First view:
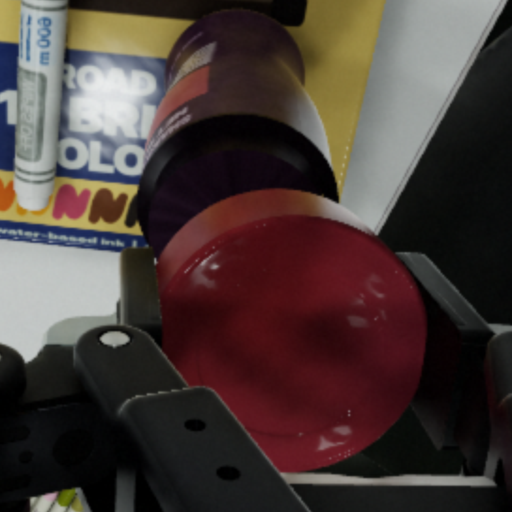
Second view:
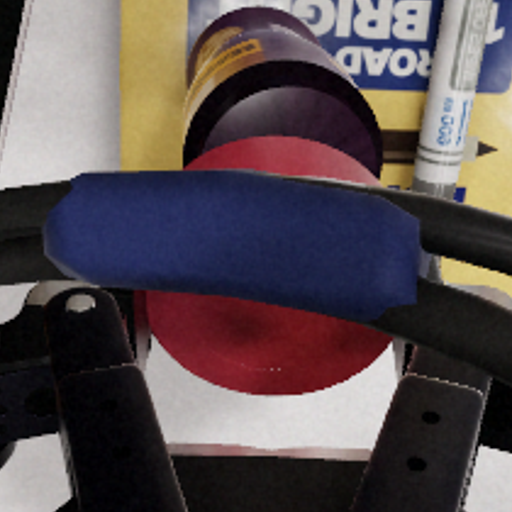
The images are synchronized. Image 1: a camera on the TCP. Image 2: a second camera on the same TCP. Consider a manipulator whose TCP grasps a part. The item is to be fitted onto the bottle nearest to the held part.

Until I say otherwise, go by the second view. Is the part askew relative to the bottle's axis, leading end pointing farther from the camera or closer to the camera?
Closer

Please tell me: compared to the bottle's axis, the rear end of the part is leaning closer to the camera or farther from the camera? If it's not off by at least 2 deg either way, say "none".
Farther

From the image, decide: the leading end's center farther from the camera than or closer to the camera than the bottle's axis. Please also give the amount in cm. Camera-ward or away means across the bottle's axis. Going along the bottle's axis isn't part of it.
0.1 cm farther
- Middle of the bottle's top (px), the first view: x=236, y=231
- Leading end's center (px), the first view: x=270, y=310
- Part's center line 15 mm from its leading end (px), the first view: x=283, y=341
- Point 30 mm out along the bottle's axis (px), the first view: x=237, y=304
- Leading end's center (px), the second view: x=275, y=241
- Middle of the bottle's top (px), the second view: x=288, y=175
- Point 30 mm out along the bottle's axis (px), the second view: x=302, y=220
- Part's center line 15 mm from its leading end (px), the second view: x=274, y=289
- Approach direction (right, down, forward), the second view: [-0.07, -0.40, 0.91]
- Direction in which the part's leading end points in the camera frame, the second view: [0.03, -0.62, 0.79]
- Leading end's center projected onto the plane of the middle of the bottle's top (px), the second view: x=261, y=185
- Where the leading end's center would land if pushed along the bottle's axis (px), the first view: x=263, y=223
